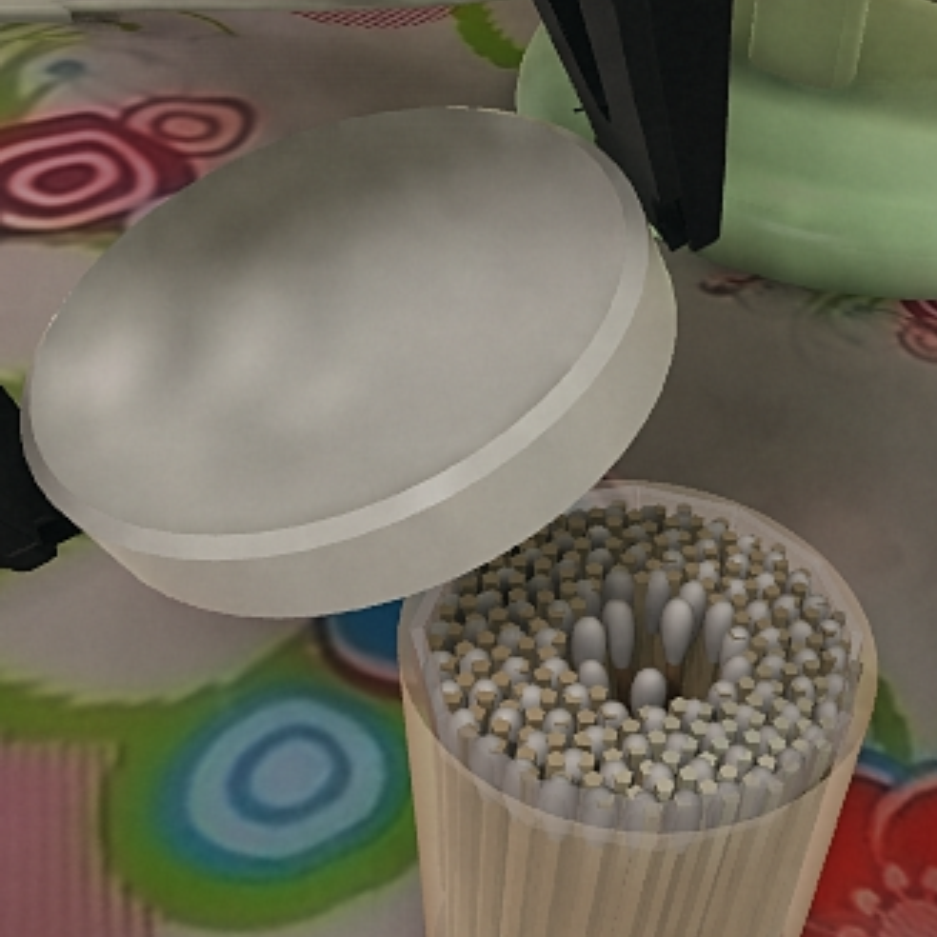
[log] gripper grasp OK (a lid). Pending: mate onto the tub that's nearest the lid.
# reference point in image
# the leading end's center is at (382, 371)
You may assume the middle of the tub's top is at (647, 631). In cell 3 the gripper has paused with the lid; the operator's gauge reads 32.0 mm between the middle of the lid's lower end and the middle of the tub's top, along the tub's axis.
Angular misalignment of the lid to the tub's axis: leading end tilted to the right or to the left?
Right
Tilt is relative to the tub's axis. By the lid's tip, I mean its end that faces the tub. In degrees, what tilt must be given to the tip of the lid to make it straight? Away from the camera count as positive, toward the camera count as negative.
-7.5°
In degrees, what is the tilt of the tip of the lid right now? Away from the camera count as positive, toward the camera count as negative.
+7.5°
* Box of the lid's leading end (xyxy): [88, 176, 676, 620]
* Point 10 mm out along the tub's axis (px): (654, 568)
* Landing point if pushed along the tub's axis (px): (405, 614)
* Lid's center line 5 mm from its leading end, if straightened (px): (378, 324)
